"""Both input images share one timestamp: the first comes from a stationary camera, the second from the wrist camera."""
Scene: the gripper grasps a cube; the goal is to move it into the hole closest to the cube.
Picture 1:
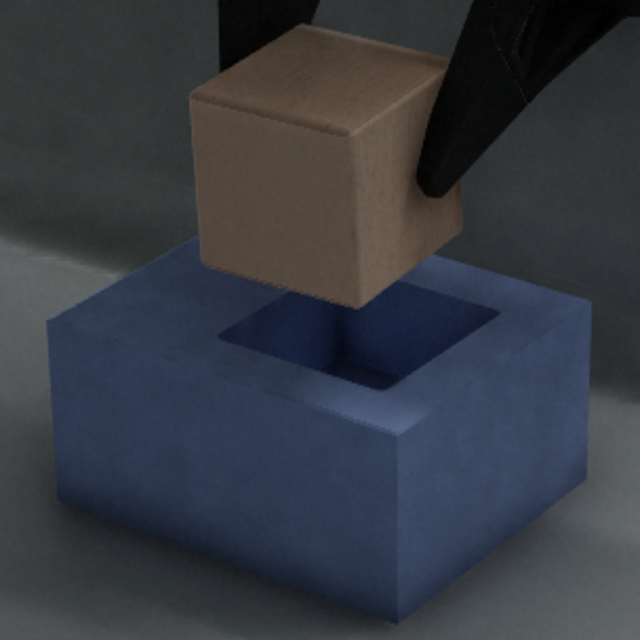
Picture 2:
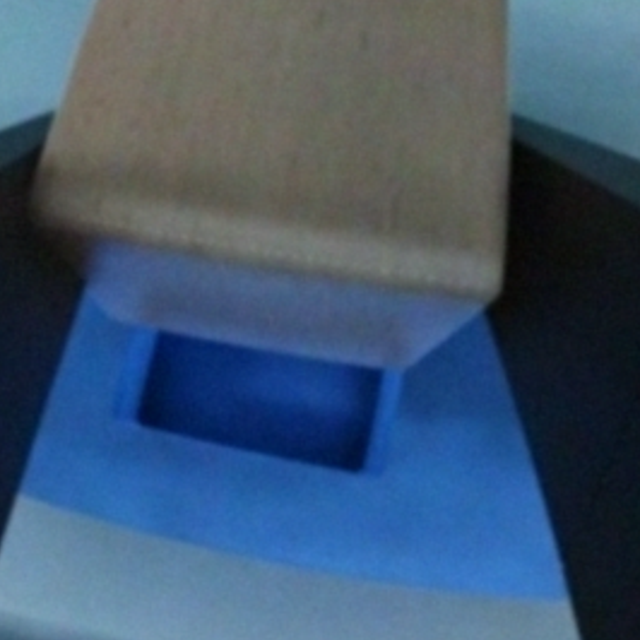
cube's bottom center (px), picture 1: (333, 249)
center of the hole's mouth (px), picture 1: (359, 324)
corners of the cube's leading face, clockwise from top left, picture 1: (198, 268), (309, 191), (465, 232), (359, 313)
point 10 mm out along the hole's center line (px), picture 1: (359, 287)
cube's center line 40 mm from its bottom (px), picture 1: (325, 95)
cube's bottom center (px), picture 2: (282, 204)
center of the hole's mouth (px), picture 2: (275, 316)
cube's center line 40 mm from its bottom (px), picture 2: (295, 69)
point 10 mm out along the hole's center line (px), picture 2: (276, 307)
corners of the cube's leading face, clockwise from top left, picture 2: (174, 57), (435, 98), (407, 373), (106, 320)
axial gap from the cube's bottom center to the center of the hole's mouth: 25.7 mm
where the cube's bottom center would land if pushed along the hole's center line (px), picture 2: (279, 246)
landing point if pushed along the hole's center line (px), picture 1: (334, 346)

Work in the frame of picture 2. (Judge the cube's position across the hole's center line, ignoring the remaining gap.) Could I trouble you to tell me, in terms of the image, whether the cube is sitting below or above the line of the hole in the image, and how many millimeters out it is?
Above, 13.3 mm

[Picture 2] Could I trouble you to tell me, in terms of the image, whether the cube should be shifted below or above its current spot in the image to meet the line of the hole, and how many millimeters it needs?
Below, 13.3 mm

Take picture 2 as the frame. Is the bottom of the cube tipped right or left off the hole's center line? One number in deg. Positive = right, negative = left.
-1

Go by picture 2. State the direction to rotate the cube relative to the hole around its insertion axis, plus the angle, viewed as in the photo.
clockwise, 2°

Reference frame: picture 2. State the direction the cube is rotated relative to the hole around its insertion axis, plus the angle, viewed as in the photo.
counterclockwise, 2°

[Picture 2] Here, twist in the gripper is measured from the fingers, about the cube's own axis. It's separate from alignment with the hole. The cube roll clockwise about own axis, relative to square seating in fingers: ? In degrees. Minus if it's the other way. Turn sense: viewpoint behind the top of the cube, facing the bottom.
+10

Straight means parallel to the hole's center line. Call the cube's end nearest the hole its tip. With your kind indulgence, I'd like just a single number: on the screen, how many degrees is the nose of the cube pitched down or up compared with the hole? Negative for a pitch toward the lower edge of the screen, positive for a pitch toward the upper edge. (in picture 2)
-3°

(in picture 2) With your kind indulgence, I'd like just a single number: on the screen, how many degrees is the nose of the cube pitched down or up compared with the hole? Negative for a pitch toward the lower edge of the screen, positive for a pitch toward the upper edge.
-3°
